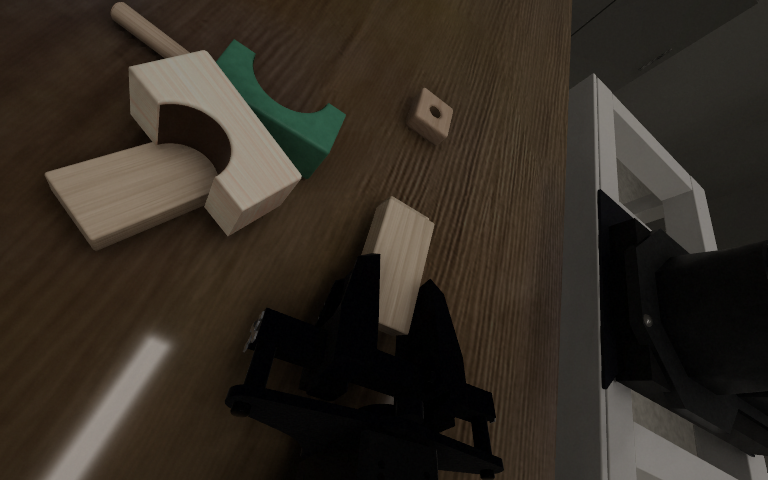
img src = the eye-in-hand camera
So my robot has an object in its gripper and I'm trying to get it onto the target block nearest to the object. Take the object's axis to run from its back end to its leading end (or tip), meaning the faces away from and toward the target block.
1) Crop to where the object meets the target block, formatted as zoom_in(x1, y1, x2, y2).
zoom_in(180, 110, 480, 410)
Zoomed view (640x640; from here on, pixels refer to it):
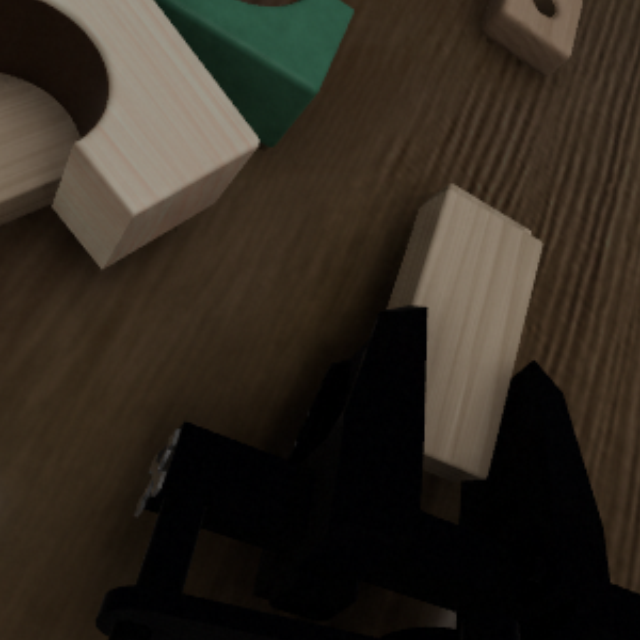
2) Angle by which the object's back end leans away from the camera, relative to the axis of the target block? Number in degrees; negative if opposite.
-3
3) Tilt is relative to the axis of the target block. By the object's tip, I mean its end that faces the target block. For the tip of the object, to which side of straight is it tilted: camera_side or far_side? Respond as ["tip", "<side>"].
["tip", "far_side"]
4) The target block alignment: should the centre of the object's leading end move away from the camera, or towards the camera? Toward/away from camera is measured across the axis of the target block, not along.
Away
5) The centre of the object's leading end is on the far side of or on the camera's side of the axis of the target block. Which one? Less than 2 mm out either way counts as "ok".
Camera's side
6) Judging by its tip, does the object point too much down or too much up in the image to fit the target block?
up
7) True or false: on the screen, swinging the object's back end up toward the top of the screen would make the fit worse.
False
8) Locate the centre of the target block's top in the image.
(470, 297)
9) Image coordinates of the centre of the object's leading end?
(435, 339)
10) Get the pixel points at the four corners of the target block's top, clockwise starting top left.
(451, 178), (535, 229), (492, 428), (392, 381)
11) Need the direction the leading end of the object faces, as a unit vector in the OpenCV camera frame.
[-0.51, 0.25, 0.82]
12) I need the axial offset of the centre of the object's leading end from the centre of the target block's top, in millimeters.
5 mm
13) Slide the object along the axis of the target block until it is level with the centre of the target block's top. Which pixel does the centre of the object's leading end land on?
(424, 344)
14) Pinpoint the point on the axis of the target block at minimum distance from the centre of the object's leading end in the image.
(481, 292)
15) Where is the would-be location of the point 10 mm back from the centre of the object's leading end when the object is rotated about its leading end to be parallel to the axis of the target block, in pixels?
(459, 327)
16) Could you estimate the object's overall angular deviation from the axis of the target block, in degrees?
4°
